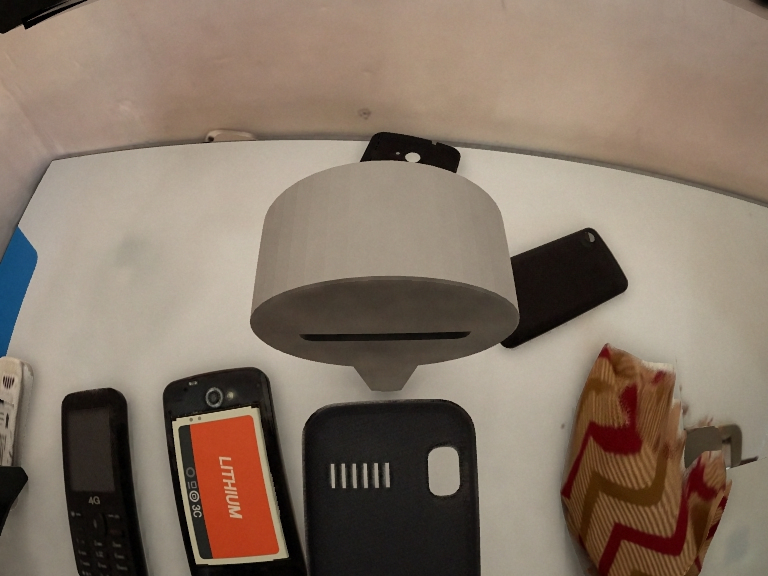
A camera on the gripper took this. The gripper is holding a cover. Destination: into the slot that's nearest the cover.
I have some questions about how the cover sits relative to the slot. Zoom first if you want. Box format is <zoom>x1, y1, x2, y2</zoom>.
<zoom>150, 166, 560, 576</zoom>
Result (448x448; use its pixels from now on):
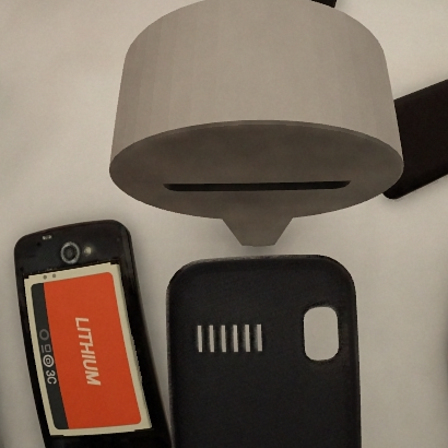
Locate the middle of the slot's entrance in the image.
[256, 187]
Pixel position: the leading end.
[259, 256]
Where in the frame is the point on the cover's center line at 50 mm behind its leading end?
[265, 426]
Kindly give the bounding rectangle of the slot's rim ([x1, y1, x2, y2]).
[164, 180, 348, 191]
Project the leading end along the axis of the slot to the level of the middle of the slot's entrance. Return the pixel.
[258, 189]
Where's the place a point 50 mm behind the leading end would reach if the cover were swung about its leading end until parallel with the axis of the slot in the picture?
[262, 430]
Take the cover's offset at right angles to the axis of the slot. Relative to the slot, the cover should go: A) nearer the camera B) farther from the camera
A
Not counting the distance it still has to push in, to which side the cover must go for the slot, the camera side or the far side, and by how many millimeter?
To the camera side, 2.2 mm.
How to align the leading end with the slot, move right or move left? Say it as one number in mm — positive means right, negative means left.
-0.4
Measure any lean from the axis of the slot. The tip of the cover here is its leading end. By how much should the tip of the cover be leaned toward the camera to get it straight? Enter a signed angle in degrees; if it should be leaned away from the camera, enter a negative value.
-4.7°
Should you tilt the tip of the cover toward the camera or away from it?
away
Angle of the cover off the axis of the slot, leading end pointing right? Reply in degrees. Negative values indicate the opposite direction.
-1.2
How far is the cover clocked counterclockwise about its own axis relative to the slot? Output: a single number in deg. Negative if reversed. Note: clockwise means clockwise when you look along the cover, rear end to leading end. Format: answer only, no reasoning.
0.9
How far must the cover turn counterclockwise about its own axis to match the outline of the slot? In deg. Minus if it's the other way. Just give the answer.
-0.9
